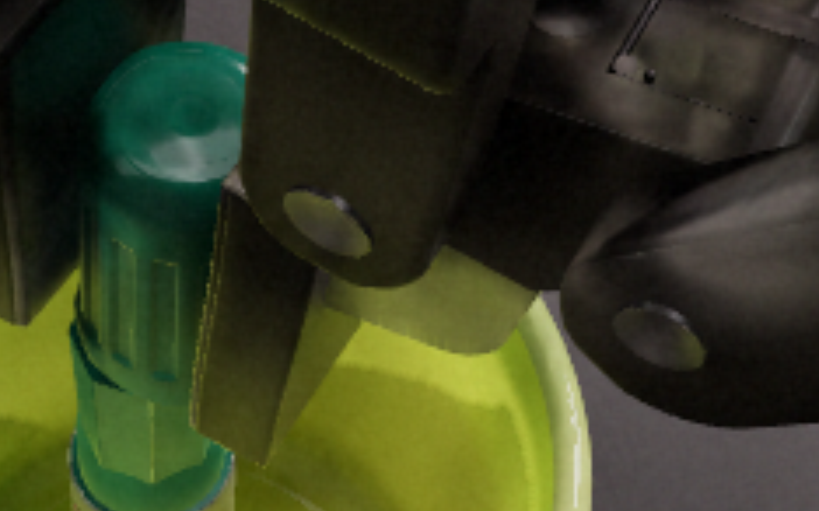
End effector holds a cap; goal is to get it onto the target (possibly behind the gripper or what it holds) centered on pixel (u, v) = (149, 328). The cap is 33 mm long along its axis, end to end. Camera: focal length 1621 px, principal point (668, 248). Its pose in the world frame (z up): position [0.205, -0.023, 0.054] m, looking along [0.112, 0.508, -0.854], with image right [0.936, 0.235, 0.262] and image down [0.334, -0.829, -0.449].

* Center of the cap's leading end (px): (185, 313)
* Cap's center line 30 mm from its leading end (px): (189, 139)
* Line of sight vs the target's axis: 24°
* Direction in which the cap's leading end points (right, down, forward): [-0.27, 0.44, 0.86]
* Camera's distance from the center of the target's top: 14.6 cm
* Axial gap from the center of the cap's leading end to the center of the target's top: 2.6 mm
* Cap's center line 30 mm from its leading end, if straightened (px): (188, 133)
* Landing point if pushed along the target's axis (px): (185, 325)

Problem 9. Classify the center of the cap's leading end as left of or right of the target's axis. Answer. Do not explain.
Right

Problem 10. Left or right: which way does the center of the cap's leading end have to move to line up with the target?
Left

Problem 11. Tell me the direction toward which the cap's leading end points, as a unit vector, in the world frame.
[-0.01, 0.01, -1.00]

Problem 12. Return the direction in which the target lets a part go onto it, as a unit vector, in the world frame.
[0.00, 0.00, -1.00]

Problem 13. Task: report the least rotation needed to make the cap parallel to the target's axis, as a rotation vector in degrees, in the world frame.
[-1, 0, 0]

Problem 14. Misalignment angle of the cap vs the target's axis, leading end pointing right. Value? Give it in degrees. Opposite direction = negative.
0

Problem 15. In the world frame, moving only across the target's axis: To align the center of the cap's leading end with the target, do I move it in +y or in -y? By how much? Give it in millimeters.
-y, 1.3 mm

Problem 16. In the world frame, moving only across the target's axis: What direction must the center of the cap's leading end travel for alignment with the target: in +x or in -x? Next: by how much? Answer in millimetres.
-x, 2.7 mm
